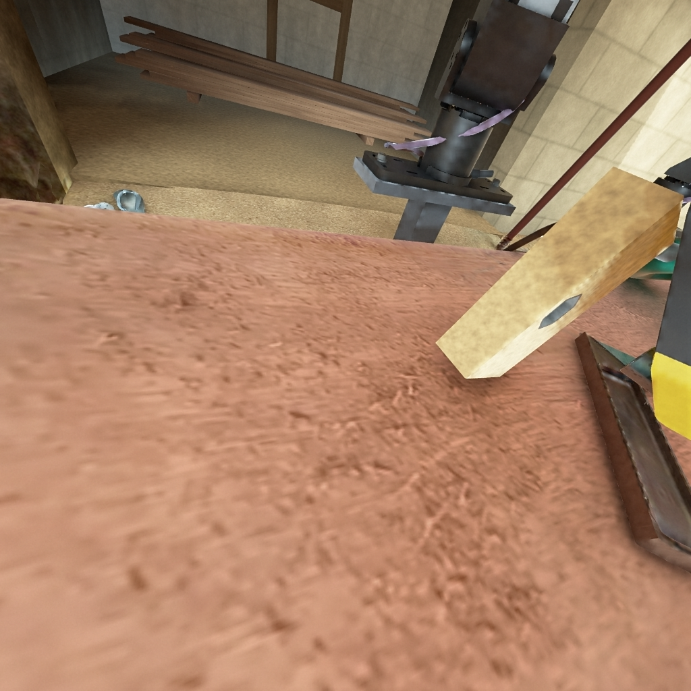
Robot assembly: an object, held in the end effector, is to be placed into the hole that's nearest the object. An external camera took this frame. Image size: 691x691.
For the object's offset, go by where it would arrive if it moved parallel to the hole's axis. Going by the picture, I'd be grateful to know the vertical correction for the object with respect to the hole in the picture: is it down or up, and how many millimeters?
Down, 3.5 mm

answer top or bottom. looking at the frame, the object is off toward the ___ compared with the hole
top

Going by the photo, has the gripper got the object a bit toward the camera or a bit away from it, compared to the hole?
A bit away from the camera, 10.0 mm.

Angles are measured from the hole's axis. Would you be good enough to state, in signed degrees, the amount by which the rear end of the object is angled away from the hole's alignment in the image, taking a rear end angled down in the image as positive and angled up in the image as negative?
-3°

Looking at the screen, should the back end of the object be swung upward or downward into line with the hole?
downward

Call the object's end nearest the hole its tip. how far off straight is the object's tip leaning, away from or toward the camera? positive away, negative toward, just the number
-4°

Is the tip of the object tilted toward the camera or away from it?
toward
